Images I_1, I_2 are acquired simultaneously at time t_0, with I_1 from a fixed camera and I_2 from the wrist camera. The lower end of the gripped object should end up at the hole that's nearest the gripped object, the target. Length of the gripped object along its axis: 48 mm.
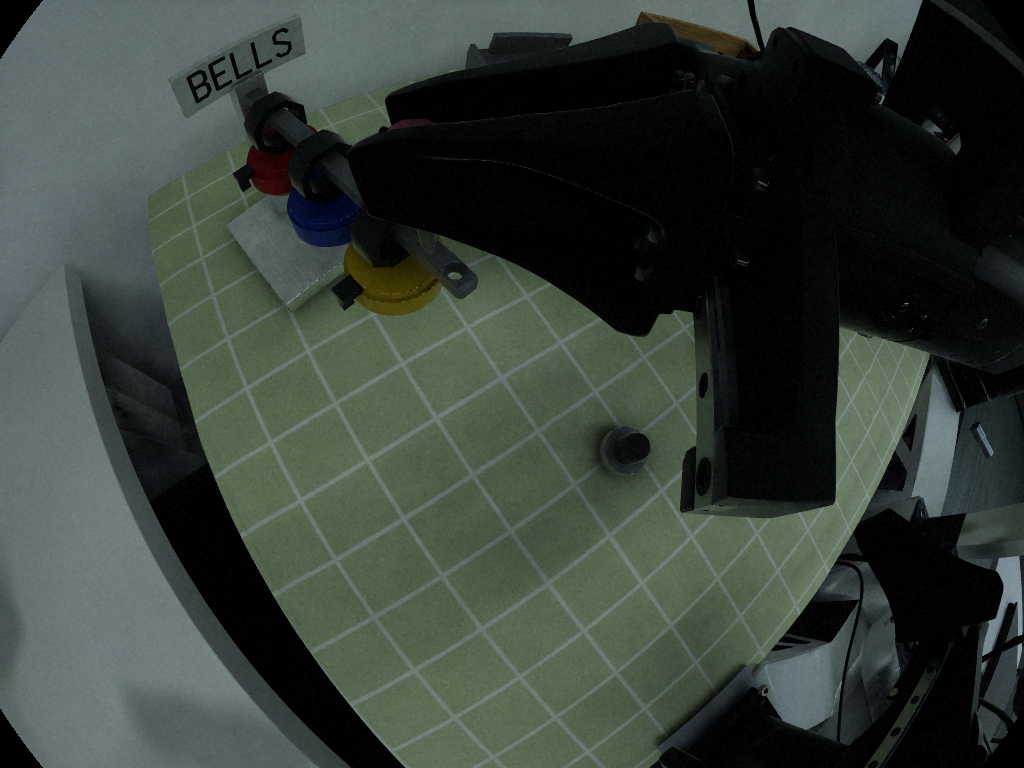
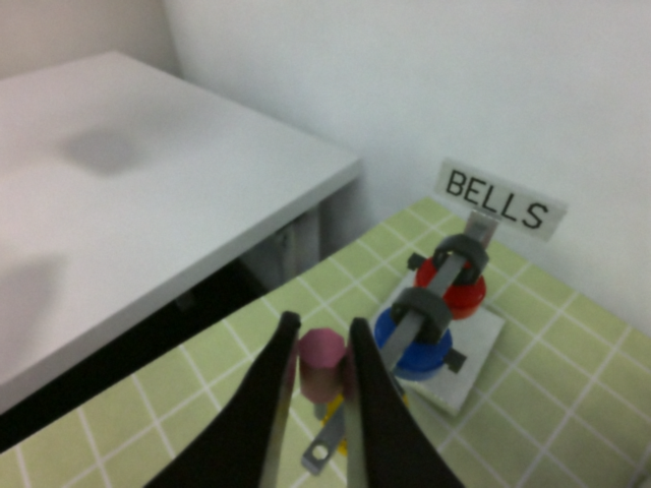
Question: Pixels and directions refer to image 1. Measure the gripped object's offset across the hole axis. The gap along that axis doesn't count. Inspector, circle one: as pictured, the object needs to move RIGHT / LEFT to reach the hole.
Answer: Right

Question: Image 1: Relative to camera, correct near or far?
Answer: Near

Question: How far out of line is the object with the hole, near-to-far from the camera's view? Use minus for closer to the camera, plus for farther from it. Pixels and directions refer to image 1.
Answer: +0.9 mm

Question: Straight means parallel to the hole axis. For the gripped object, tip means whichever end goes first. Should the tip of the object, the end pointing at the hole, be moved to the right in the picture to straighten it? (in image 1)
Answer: No
